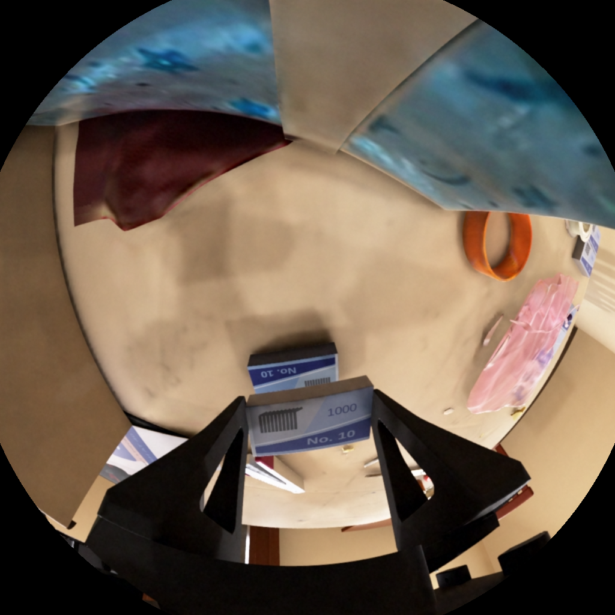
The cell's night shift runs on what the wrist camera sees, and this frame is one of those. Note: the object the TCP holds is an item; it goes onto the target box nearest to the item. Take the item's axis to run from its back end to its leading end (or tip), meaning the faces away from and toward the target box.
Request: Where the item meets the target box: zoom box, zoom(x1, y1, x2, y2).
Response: zoom(210, 290, 390, 470)
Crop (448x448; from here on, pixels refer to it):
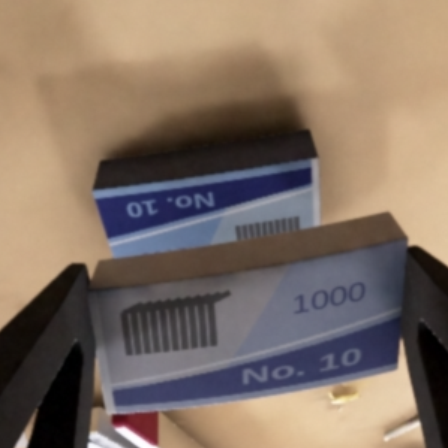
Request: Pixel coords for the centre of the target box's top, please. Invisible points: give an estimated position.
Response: (213, 231)
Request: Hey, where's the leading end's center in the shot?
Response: (244, 305)
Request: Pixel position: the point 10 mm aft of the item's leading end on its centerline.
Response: (247, 332)
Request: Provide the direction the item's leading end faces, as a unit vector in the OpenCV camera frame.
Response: [-0.05, -0.12, 0.99]
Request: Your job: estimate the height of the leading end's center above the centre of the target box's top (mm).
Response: 25
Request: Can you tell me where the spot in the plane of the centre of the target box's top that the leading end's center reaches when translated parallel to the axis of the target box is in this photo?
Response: (237, 230)
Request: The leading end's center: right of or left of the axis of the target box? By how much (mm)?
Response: 6 mm right
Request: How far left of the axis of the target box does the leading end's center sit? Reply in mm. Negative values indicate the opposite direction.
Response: -6
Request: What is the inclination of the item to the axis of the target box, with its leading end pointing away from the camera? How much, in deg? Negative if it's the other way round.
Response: +16
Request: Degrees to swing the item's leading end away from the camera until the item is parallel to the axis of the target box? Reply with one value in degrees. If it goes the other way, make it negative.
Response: -16
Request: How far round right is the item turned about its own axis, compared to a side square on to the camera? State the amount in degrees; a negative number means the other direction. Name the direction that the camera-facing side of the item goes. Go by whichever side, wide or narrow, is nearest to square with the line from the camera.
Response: -5
